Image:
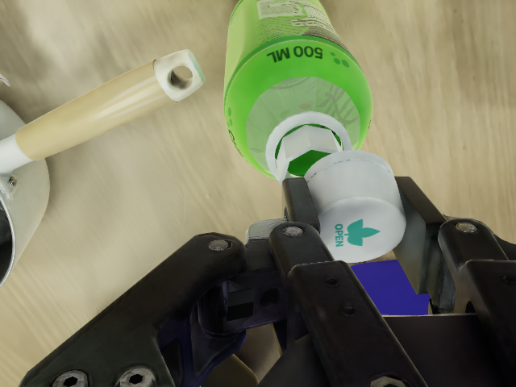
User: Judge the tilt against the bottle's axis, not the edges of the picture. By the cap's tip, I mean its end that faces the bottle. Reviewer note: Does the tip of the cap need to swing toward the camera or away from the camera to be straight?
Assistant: The tip needs to swing 13° away from the camera.

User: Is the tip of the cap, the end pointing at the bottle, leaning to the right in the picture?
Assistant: Yes

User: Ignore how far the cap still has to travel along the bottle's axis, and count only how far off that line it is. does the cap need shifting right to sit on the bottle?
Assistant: no

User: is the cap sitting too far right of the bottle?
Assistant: yes

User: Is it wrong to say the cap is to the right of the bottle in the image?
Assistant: No
